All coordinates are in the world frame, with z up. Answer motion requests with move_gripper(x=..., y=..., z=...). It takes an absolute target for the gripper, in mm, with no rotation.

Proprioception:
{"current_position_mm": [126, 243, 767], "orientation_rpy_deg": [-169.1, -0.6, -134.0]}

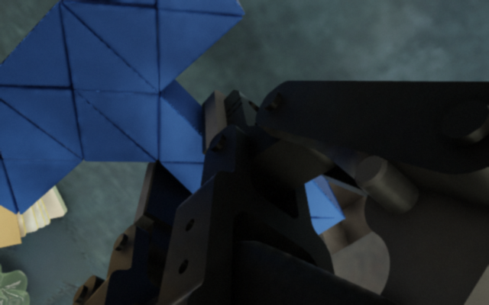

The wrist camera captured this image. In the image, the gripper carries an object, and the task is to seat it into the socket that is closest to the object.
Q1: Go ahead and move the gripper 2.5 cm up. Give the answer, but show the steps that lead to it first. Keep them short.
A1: Now at [126, 243, 767]
Move by [0, 0, 25]
x: 126 + 0 = 126
y: 243 + 0 = 243
z: 767 + 25 = 792
=> move_gripper(x=126, y=243, z=792)
